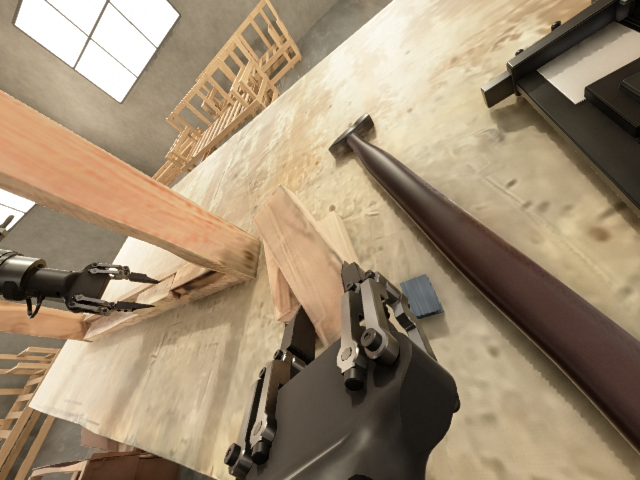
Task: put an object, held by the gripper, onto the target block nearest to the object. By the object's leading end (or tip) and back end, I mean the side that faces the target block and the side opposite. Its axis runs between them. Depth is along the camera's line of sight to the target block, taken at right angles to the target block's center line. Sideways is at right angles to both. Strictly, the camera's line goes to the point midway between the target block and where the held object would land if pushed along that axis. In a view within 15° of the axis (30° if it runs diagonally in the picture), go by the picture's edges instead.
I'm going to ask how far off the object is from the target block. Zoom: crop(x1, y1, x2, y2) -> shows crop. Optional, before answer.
crop(220, 120, 510, 410)
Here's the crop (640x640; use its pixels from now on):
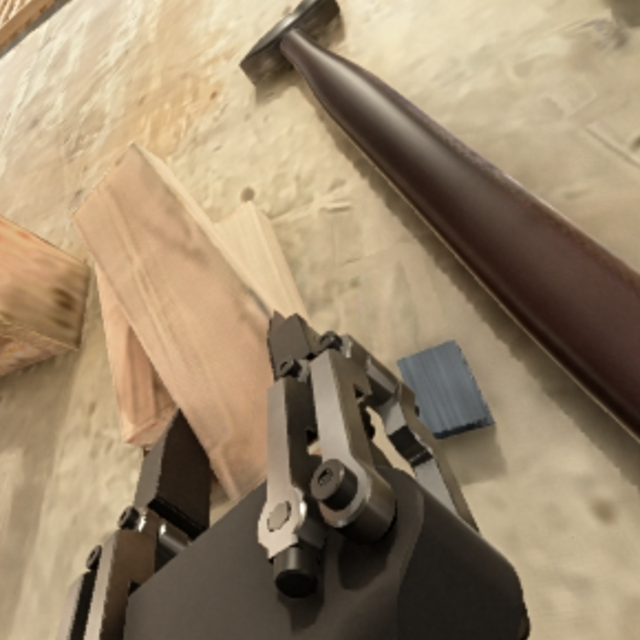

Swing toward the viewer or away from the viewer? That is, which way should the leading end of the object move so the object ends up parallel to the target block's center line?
toward

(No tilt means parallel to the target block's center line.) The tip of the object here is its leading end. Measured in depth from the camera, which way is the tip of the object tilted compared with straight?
Away from the camera

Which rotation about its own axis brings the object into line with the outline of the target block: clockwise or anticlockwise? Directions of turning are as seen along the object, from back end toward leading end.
clockwise

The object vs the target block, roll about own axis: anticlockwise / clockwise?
anticlockwise

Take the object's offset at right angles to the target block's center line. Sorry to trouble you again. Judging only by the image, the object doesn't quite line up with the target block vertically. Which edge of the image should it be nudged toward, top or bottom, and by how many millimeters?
Top, 2.6 mm

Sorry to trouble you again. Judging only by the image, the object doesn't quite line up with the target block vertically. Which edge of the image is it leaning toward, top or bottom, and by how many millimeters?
Bottom, 2.6 mm

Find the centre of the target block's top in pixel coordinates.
(249, 325)

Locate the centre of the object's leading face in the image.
(204, 300)

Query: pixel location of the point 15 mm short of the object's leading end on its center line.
(185, 294)

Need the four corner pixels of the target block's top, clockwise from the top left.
(188, 241), (250, 199), (349, 462), (248, 505)

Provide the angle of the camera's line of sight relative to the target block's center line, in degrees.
40

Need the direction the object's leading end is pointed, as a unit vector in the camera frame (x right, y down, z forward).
[0.52, 0.24, 0.82]

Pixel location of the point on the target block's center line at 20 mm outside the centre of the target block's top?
(227, 309)

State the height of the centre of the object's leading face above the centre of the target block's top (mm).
36.3

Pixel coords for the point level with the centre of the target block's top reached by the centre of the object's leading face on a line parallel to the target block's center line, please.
(247, 329)
